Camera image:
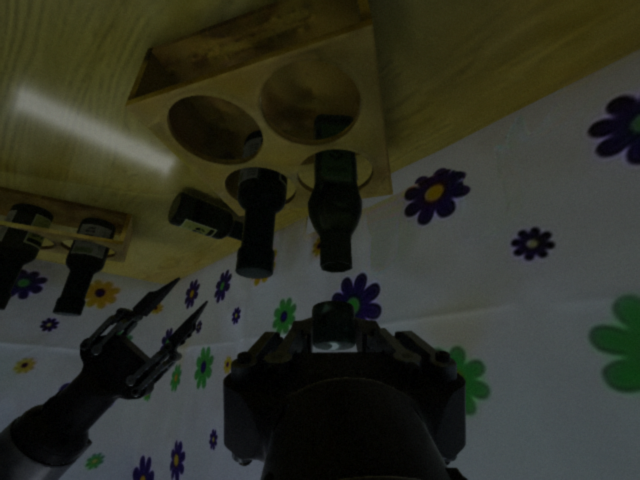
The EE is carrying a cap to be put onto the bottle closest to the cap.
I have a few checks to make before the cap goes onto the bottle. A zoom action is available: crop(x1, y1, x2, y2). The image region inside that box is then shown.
crop(260, 230, 410, 380)
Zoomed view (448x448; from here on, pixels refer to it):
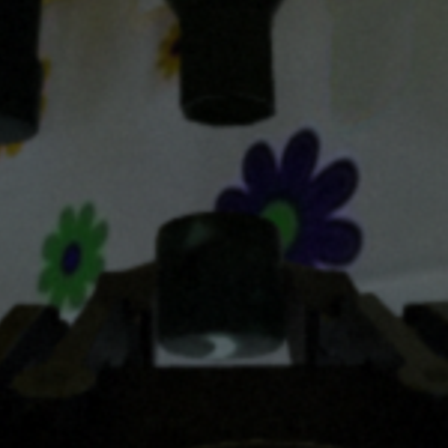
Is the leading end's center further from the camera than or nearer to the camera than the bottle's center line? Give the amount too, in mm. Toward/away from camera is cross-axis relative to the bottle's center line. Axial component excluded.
Unclear from this view: probably between 1 mm nearer and 10 mm further. A closer look or another angle would help.
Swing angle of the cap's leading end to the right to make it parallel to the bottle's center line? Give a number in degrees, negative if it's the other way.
0
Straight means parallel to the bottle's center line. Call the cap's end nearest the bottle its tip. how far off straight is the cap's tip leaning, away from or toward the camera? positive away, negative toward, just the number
+7°
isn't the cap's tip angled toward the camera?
no
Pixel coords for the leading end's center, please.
(218,229)
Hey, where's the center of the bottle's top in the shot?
(228,111)
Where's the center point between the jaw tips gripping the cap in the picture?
(217,271)
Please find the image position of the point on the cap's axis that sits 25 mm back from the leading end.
(221,331)
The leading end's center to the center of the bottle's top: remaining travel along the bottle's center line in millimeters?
30 mm
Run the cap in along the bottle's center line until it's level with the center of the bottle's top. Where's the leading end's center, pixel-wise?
(216,115)
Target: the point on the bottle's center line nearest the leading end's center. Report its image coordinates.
(231,226)
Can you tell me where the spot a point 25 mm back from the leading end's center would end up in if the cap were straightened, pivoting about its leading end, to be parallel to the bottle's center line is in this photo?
(220,333)
